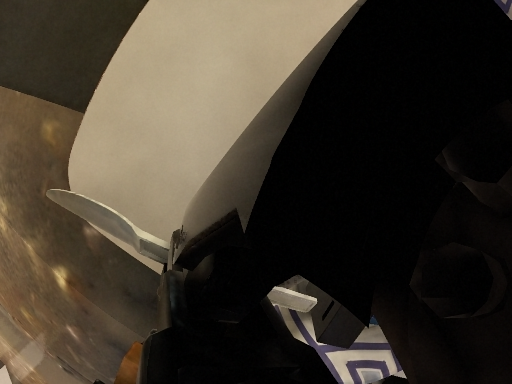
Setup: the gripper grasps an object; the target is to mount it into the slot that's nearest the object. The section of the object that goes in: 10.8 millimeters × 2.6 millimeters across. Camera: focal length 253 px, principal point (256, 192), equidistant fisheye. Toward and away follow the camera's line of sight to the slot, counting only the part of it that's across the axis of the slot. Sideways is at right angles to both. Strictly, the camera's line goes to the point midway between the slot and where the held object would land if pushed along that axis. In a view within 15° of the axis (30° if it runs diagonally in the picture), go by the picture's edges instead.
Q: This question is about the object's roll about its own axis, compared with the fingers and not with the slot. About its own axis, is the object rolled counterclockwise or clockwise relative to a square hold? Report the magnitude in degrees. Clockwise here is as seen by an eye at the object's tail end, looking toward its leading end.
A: clockwise, 27°
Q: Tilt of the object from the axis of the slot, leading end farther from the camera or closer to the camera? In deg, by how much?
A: closer, 1°
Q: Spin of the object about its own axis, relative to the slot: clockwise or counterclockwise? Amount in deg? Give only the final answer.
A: clockwise, 23°
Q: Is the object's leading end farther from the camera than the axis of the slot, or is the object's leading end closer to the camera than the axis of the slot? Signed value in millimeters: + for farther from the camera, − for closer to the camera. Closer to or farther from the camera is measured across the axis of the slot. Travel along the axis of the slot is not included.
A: -7.2
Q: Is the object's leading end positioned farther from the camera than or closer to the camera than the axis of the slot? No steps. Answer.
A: closer
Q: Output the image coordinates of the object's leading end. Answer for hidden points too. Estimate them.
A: (312, 305)
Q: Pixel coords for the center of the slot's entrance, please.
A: (327, 310)
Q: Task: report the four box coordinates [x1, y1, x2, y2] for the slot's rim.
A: [322, 300, 334, 321]
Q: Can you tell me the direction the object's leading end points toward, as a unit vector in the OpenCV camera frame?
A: [0.93, 0.36, 0.00]
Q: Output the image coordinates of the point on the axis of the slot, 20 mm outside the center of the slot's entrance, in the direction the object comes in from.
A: (288, 298)
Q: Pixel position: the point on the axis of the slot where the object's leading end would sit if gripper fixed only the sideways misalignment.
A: (307, 304)
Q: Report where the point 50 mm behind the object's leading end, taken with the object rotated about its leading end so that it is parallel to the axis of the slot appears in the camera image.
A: (199, 265)
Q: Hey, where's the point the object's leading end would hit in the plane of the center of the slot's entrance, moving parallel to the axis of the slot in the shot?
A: (334, 312)
